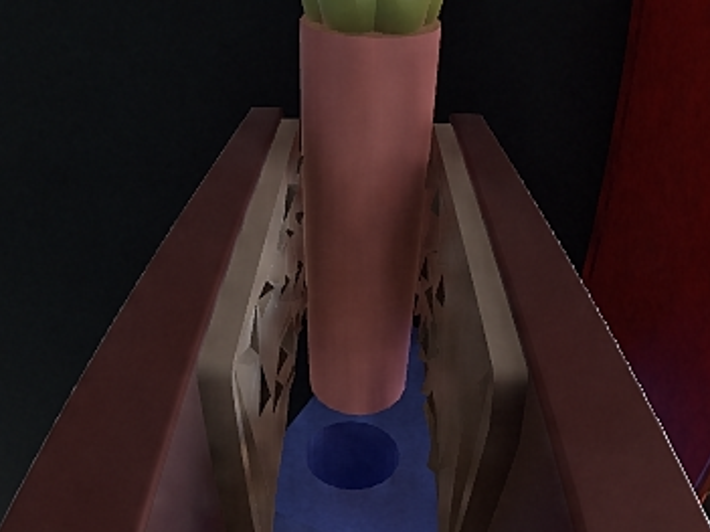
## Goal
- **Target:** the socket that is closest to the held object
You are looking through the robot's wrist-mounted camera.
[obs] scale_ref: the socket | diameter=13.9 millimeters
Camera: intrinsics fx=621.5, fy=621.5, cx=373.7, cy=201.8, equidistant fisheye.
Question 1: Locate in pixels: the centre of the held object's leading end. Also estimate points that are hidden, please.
[357, 386]
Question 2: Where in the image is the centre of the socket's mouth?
[352, 453]
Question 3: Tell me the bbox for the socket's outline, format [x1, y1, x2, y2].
[304, 421, 399, 489]
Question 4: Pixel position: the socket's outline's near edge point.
[350, 490]
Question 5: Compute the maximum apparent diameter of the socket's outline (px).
95 px
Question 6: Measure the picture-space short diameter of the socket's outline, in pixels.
68 px
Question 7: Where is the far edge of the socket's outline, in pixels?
[353, 421]
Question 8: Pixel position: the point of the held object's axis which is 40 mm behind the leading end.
[367, 99]
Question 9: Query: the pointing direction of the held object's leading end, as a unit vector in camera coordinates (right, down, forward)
[-0.04, 0.86, 0.50]
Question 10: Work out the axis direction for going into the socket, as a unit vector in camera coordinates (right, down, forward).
[-0.05, 0.91, 0.41]
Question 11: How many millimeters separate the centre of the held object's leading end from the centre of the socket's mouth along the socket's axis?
14.0 mm
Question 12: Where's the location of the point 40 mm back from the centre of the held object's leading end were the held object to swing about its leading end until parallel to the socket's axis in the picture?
[371, 87]
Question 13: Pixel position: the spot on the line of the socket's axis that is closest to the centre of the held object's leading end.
[354, 384]
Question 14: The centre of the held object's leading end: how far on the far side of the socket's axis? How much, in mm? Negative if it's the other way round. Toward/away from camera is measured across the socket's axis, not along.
-0.5
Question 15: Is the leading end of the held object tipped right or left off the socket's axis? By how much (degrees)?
0 degrees
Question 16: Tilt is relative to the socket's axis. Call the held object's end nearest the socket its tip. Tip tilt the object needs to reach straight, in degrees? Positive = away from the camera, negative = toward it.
-6°
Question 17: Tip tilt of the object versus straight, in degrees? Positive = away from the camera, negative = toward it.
+6°
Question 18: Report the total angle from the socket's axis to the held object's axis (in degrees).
6 degrees
